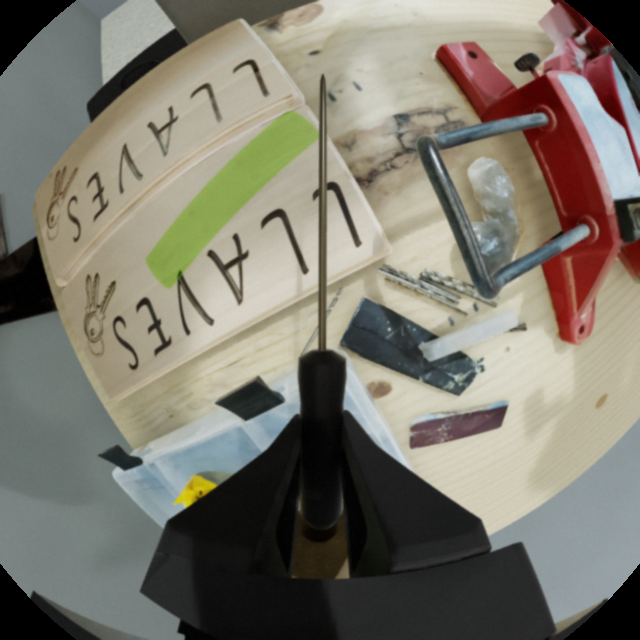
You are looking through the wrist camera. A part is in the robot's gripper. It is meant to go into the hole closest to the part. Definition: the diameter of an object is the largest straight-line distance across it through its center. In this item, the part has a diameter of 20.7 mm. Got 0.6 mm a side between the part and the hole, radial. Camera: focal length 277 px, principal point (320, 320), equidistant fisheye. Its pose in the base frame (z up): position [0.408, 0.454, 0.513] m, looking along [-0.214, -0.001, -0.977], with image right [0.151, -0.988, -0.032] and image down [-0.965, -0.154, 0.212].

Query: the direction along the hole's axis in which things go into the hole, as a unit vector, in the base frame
[-0.98, -0.17, 0.00]
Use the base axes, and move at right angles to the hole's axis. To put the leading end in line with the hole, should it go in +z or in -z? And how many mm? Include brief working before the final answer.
Move right ≈ -1.4 mm, along [0.17, -0.98, -0.06]
Move away from the camera ≈ 11.1 mm, along [-0.01, 0.06, -1.00]
z: -1.4 × -0.06 + 11.1 × -1.0 = -11.0 mm
=> -z, 11.0 mm
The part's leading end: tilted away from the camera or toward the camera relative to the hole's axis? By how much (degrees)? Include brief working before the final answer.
If it were straight, the part would be seen about 36° from end-on
It's seen about 41° from end-on
Its rear end leans 41 - 36 = 5° away from the camera, so its leading end points toward the camera
=> toward, 5°
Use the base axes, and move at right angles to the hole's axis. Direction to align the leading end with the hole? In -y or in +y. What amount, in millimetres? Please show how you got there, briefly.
Move right ≈ -1.4 mm, along [0.17, -0.98, -0.06]
Move away from the camera ≈ 11.1 mm, along [-0.01, 0.06, -1.00]
y: -1.4 × -0.98 + 11.1 × 0.06 = 2.0 mm
=> +y, 2.0 mm
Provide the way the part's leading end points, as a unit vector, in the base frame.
[-0.99, -0.15, 0.08]
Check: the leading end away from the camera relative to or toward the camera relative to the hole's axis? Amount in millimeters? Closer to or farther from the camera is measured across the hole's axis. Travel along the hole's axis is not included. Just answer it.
toward, 11.1 mm
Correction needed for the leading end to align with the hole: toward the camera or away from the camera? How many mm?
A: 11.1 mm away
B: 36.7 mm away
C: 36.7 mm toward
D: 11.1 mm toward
A
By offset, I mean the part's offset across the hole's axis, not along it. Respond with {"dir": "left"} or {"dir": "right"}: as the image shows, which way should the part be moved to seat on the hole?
{"dir": "left"}
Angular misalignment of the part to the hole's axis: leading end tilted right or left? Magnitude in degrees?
left, 1°
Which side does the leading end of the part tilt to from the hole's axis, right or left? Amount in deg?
left, 1°
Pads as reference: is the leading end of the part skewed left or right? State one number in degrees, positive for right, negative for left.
0
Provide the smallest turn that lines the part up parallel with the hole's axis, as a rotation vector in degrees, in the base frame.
[1, -5, 1]
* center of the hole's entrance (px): (318, 527)
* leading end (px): (321, 520)
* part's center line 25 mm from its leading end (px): (321, 486)
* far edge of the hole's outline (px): (318, 513)
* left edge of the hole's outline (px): (299, 527)
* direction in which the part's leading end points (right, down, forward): [0.00, 0.99, 0.13]
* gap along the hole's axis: 22.8 mm
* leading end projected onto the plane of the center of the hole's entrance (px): (321, 542)
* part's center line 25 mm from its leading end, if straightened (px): (319, 489)
